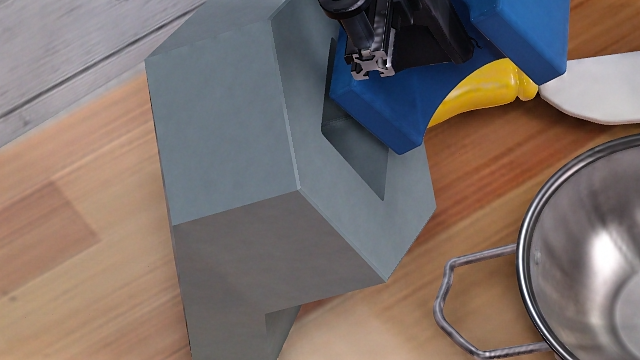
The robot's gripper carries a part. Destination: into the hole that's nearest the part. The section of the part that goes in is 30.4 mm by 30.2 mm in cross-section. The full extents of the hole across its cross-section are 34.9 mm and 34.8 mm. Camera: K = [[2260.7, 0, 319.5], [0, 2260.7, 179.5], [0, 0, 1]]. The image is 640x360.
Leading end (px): [368, 88]
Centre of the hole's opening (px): [357, 118]
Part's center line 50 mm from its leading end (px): [508, 17]
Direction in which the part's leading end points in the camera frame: [-0.73, 0.36, 0.58]
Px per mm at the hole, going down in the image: 3.6
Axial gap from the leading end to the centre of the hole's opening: 3 mm
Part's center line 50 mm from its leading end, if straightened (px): [528, 39]
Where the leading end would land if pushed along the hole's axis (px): [358, 91]
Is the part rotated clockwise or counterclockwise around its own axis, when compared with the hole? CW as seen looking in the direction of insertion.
Clockwise
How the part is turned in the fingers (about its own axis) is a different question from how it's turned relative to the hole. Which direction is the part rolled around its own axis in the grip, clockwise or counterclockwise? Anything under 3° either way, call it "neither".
neither
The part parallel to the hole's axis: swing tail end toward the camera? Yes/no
No
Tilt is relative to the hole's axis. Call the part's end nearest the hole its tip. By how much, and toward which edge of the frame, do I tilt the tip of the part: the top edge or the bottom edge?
8.3° toward the top edge
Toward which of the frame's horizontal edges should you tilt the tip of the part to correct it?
Toward the top edge
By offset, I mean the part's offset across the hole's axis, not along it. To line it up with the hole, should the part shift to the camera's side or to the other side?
the camera's side
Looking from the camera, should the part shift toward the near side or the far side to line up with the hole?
Near side
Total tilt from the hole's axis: 11.5°
